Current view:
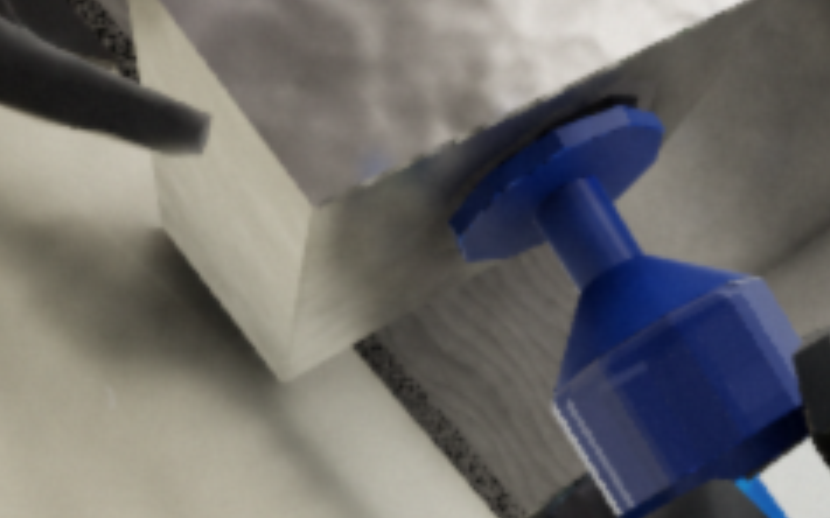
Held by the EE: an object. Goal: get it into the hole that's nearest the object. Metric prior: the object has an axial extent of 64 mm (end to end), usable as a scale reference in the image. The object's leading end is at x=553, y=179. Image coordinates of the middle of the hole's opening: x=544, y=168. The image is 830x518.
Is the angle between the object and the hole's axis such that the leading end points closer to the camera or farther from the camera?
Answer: Farther
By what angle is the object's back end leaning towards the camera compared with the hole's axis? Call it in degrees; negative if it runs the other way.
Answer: 5.1
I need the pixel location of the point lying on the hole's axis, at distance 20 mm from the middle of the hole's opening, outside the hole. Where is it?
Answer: x=606, y=254
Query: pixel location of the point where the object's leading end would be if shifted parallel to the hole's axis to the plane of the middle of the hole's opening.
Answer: x=538, y=158
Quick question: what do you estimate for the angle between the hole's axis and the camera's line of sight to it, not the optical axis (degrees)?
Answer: 76.4 degrees
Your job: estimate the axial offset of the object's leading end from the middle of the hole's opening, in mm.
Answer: 4.6 mm
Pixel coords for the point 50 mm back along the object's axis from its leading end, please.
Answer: x=696, y=410
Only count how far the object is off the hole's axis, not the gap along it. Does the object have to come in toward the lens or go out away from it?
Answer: out
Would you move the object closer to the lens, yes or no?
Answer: No
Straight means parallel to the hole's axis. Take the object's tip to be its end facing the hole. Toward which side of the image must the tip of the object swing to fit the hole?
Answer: Left
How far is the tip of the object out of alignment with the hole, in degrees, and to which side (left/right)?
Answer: 4.0 degrees, right
